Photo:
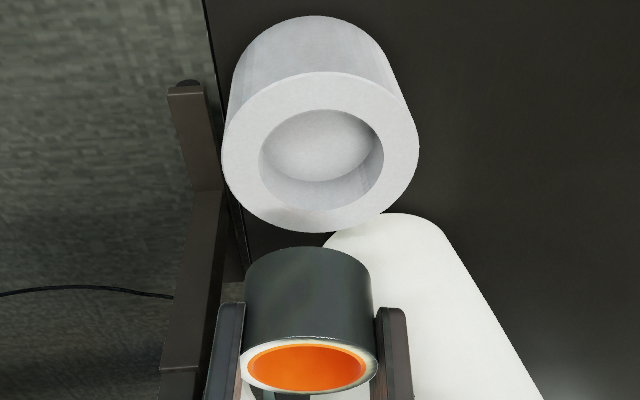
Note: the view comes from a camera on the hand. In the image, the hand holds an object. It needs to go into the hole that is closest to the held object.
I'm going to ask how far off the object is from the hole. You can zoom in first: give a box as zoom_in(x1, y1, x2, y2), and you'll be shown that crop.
zoom_in(120, 30, 490, 400)
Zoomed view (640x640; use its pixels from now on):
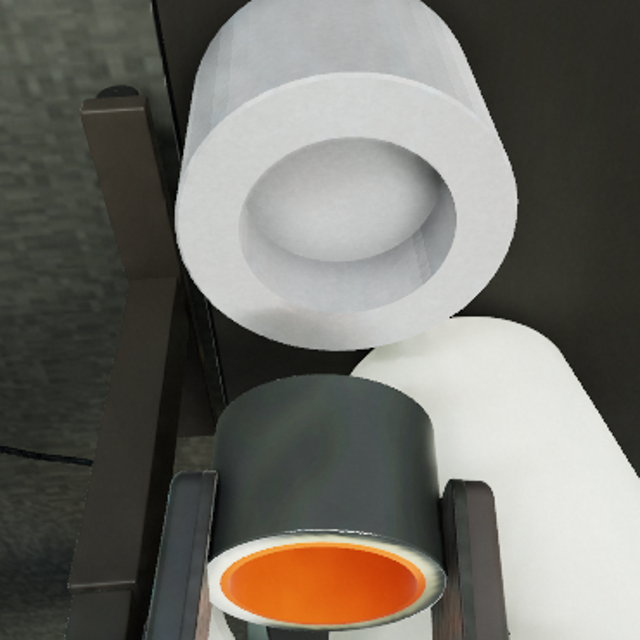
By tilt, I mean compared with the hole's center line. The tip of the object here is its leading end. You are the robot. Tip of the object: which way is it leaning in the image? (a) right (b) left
a
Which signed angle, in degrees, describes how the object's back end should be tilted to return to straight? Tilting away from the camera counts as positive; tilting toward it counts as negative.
-6°
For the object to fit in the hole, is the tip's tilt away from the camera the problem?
No
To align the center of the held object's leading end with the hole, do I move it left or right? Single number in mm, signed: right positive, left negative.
7
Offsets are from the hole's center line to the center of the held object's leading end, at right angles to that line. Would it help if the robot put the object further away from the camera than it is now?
No
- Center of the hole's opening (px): (348, 232)
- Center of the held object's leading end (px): (325, 437)
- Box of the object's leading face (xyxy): [215, 372, 433, 491]
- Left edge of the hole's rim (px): (239, 242)
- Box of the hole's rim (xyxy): [238, 136, 456, 313]
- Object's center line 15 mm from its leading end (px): (324, 522)
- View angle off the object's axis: 58 deg
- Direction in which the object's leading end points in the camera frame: [-0.01, -0.74, 0.67]
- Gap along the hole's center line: 25 mm
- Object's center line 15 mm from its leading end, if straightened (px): (330, 516)
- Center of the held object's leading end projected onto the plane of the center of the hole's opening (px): (318, 332)
